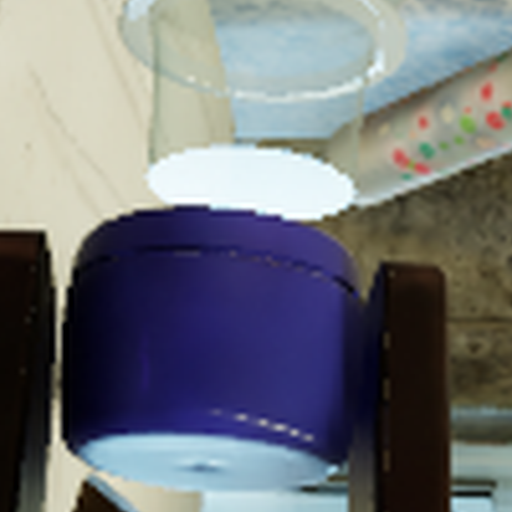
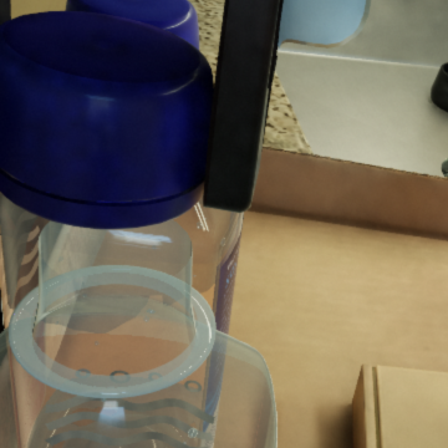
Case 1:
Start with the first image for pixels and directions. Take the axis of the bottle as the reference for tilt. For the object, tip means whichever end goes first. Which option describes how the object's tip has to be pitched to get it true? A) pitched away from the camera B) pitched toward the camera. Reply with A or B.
B

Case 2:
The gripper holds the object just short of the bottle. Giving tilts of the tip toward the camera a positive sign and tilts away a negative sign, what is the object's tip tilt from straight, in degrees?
-4°

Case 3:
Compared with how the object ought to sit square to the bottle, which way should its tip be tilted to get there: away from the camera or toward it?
Toward it

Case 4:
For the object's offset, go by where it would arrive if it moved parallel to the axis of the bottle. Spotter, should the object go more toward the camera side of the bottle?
No

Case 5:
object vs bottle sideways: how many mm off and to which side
2.8 mm, left

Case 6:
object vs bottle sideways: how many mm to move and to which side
2.8 mm, right
